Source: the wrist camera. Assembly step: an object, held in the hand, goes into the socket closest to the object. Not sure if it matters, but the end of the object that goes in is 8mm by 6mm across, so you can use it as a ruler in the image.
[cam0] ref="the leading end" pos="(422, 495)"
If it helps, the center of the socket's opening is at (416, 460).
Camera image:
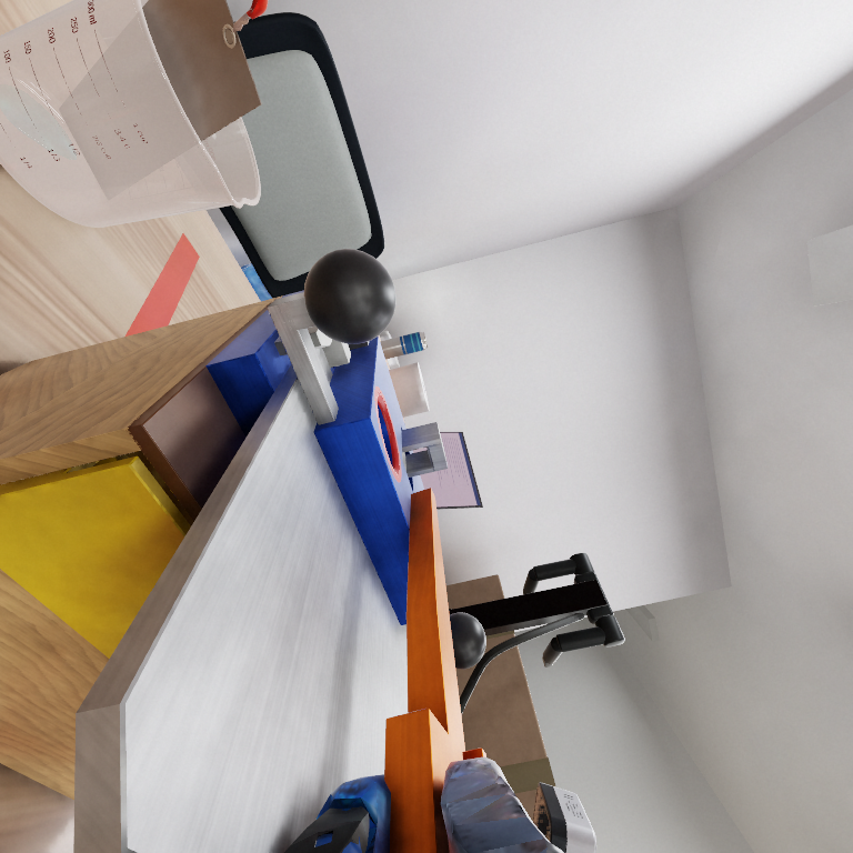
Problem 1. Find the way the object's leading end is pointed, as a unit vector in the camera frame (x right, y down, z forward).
[-0.06, -0.50, 0.86]
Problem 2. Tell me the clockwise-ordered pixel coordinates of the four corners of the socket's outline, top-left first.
(400, 453), (427, 447), (432, 466), (406, 472)
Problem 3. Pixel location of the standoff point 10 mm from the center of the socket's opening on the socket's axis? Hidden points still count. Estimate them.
(417, 474)
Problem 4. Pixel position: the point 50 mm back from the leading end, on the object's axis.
(432, 622)
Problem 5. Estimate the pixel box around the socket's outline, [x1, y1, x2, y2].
[400, 447, 432, 472]
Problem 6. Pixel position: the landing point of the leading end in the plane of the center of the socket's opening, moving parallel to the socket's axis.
(419, 459)
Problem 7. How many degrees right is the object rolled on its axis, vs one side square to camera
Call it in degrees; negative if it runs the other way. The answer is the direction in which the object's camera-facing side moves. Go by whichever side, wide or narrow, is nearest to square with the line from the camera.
-17
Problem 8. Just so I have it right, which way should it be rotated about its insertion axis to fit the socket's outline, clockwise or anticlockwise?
Clockwise
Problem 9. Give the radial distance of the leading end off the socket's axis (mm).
1 mm
